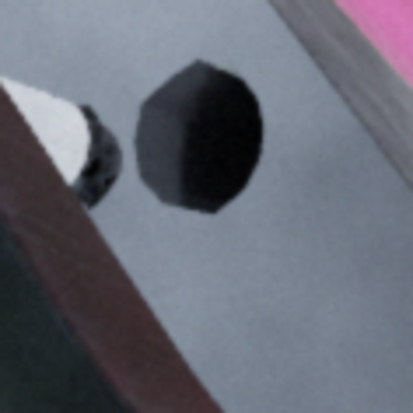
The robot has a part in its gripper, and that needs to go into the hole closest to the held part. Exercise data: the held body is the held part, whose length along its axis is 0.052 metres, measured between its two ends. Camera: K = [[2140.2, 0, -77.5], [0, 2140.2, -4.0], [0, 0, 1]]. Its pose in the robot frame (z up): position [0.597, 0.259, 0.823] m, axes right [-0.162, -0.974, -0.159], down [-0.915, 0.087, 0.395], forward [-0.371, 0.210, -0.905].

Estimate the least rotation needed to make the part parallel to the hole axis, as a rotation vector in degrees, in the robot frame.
[11, -6, -6]
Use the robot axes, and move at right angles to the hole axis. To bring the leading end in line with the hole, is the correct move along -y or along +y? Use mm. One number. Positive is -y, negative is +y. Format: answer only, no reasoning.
-1
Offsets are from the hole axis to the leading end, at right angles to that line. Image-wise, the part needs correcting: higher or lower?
Higher
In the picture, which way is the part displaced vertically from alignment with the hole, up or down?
Down
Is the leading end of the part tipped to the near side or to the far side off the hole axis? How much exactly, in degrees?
14 degrees to the near side
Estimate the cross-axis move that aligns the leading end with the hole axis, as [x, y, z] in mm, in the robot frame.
[3.8, 1.0, -3.7]
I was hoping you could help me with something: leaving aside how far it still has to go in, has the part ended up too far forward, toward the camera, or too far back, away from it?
forward
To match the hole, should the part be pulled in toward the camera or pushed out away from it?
Pushed out
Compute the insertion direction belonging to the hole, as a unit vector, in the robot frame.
[-0.59, -0.37, -0.71]
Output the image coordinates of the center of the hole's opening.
[201, 137]
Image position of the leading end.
[109, 168]
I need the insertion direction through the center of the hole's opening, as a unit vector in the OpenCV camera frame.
[0.57, 0.23, 0.79]
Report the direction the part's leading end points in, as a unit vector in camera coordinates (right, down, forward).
[0.74, 0.28, 0.61]
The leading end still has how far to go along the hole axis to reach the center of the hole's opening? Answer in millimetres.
16 mm
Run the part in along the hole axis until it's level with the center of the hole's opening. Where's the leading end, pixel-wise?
[218, 204]
